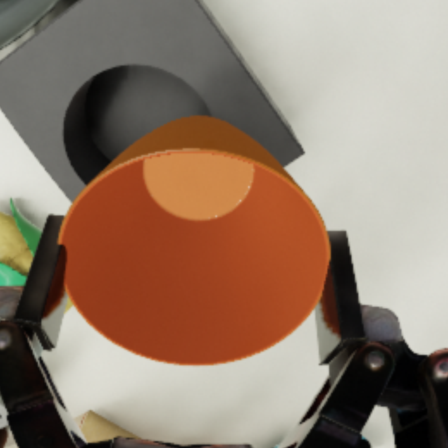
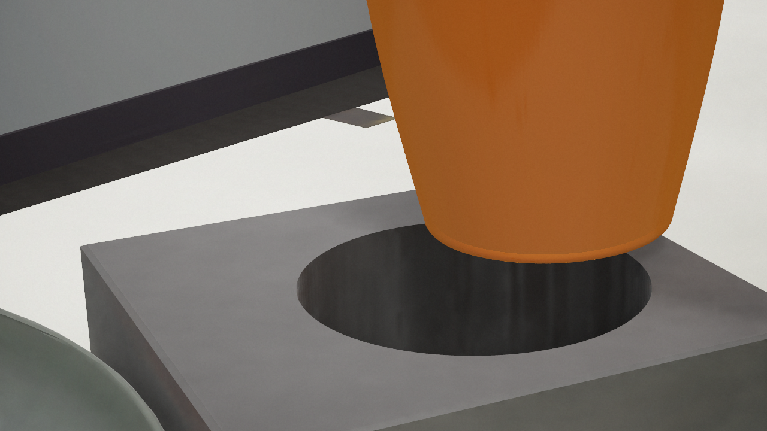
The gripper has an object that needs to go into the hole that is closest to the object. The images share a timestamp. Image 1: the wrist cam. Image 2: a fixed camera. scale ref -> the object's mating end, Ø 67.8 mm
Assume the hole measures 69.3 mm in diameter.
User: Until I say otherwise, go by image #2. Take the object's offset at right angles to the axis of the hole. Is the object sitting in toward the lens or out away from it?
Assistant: out
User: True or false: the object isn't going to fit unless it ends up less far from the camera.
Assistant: True
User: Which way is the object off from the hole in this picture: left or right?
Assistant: right
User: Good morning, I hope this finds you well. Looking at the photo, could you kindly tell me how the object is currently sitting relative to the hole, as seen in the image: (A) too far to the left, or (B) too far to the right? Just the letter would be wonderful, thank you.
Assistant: B
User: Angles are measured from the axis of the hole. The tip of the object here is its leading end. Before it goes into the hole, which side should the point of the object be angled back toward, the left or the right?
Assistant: It should be angled back toward the left.
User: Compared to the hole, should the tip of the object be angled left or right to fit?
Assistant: Left.
